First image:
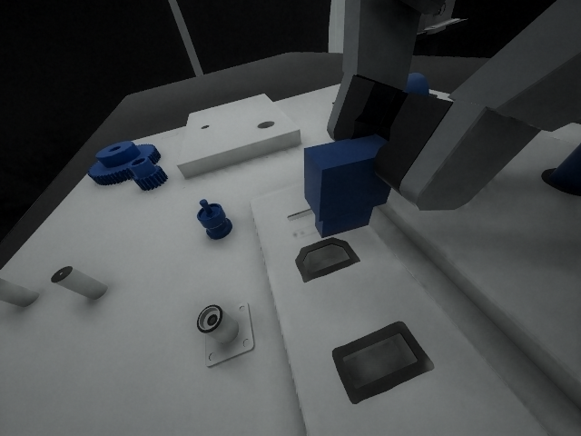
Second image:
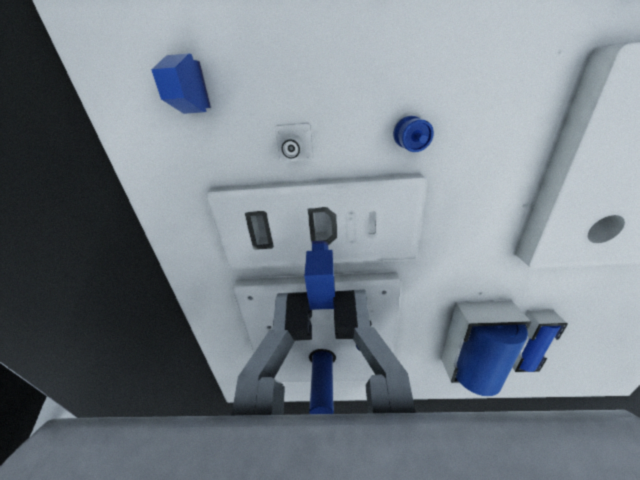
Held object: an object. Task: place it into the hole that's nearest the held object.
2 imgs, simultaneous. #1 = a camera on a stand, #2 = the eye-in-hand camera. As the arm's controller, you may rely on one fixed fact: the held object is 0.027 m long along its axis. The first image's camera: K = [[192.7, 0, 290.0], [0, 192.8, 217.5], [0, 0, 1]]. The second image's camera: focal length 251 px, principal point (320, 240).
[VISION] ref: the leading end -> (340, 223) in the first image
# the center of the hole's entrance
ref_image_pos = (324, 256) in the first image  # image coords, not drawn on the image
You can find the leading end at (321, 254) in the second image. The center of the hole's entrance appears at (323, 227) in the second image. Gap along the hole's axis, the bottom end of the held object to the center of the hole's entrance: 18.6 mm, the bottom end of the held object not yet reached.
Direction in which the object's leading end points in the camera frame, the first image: [0.07, 0.72, 0.69]
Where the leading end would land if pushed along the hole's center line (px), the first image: (339, 253)
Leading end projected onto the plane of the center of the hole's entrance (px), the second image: (321, 236)

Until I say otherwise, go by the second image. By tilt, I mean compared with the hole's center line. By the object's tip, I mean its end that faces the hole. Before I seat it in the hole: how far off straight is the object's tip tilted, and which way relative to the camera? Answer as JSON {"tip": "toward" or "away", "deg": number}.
{"tip": "toward", "deg": 6}

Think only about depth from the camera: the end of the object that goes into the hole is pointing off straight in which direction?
Toward the camera
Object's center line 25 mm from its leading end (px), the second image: (320, 290)

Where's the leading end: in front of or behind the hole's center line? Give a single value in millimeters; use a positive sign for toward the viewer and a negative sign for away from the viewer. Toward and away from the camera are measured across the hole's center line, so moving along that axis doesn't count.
-6

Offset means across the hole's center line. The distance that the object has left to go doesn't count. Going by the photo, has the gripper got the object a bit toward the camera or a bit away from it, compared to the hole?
A bit away from the camera, 6 mm.
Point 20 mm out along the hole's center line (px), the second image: (322, 245)
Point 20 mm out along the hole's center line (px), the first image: (322, 224)
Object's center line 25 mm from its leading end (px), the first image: (350, 155)

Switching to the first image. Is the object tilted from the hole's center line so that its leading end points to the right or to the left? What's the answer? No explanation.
Left

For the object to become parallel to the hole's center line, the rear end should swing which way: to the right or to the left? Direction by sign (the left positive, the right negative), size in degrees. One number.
5

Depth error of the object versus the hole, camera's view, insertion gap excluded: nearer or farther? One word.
farther

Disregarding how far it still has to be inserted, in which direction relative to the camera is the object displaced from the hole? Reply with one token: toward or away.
away
